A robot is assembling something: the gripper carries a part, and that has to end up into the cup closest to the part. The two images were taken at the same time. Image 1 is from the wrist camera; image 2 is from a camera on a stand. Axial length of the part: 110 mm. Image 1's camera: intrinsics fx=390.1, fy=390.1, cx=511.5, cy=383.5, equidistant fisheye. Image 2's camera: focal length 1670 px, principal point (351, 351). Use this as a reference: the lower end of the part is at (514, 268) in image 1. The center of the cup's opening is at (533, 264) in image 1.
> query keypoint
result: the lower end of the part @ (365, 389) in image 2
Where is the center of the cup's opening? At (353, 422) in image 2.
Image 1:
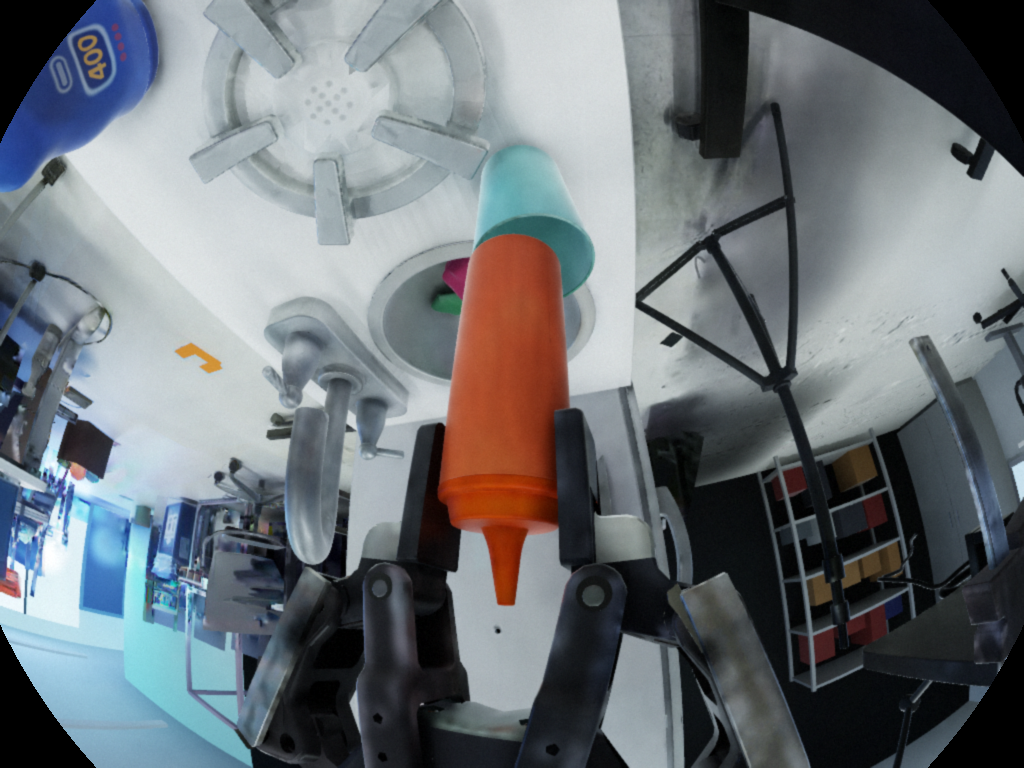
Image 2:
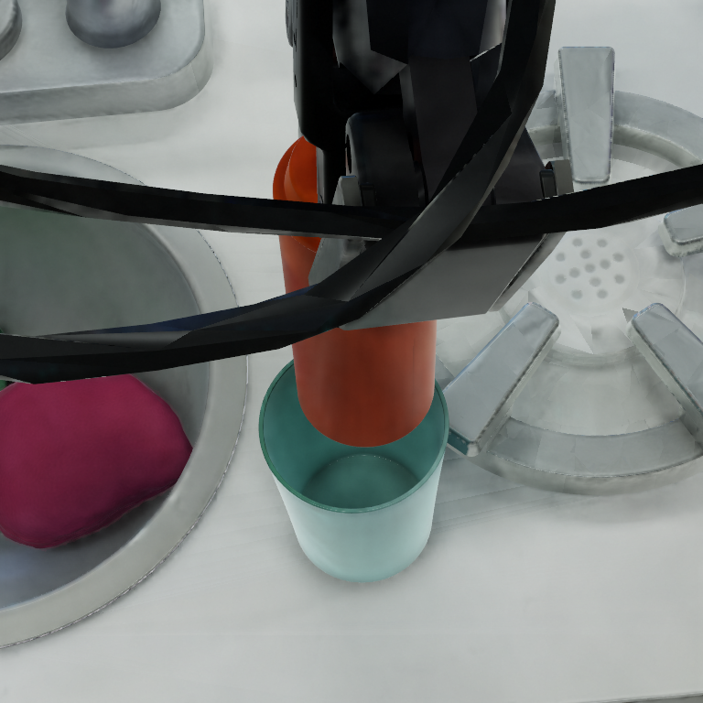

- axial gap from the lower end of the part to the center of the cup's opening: 4.0 mm
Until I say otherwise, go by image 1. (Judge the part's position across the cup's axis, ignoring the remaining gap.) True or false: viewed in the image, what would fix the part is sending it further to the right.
True
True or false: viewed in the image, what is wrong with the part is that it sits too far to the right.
False
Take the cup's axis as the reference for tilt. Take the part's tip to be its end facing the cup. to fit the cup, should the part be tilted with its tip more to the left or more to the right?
left
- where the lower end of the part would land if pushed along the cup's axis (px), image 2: (366, 395)
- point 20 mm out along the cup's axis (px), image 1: (539, 302)
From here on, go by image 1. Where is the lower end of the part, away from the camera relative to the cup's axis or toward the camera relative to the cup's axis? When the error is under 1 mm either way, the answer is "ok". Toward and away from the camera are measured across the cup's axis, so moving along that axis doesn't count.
toward
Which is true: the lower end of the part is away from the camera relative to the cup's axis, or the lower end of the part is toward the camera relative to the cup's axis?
toward
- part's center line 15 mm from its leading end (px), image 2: (364, 358)
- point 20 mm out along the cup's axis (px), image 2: (350, 389)
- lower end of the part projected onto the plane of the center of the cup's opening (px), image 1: (513, 261)
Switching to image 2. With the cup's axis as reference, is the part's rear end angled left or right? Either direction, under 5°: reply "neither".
neither
